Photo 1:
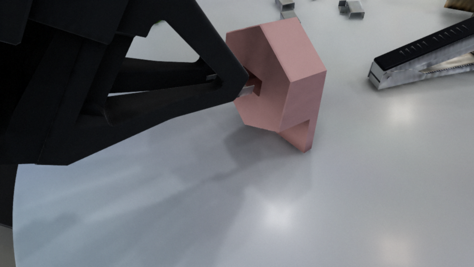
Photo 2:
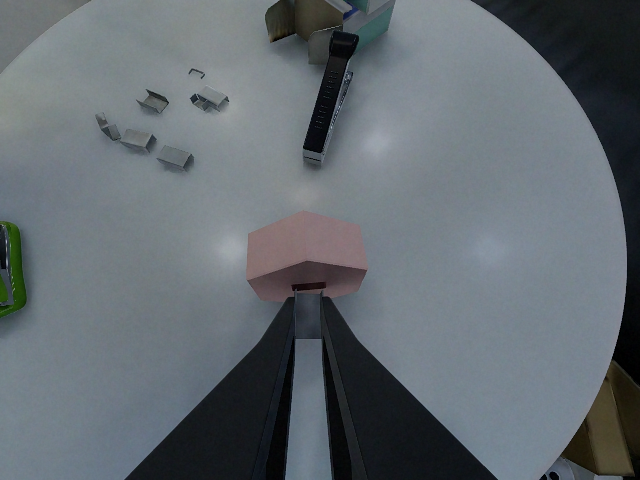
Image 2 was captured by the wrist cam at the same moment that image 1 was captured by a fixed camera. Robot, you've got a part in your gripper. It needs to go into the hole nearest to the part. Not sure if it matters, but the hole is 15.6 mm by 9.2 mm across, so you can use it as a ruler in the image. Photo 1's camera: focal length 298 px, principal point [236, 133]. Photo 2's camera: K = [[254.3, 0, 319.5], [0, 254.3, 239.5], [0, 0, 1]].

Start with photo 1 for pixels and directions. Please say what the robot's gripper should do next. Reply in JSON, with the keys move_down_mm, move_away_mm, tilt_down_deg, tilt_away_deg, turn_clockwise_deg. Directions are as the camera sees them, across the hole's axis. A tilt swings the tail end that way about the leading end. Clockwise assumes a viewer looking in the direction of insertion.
{"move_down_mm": 0.5, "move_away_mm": -0.2, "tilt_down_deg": 3, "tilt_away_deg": -2, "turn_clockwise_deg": -11}
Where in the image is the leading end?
[246, 81]
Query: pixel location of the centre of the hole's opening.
[251, 81]
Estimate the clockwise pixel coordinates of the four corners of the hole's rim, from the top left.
[242, 65], [262, 81], [259, 97], [240, 81]
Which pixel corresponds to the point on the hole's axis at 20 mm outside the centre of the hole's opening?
[216, 92]
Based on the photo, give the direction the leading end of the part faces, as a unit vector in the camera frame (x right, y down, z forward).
[0.85, -0.27, 0.45]
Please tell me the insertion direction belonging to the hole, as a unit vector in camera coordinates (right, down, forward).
[0.82, -0.33, 0.47]
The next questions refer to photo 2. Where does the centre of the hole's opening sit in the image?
[309, 286]
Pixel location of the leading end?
[308, 291]
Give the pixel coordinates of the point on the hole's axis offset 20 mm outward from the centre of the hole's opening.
[312, 333]
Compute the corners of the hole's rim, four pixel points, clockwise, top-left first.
[290, 284], [326, 281], [325, 288], [292, 291]
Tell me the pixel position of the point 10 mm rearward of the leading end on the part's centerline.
[308, 314]
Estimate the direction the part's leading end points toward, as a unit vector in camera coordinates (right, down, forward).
[-0.03, -0.86, 0.51]
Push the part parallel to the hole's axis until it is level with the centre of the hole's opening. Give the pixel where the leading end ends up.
[308, 286]
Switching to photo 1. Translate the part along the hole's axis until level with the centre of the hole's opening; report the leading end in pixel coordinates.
[250, 80]
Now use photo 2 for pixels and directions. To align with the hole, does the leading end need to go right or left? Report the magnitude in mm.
0.5 mm right
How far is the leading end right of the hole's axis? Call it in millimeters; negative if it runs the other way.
-0.5
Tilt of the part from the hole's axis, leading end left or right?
Right
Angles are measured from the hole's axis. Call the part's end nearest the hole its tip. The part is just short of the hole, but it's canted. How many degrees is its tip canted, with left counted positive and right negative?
-4°
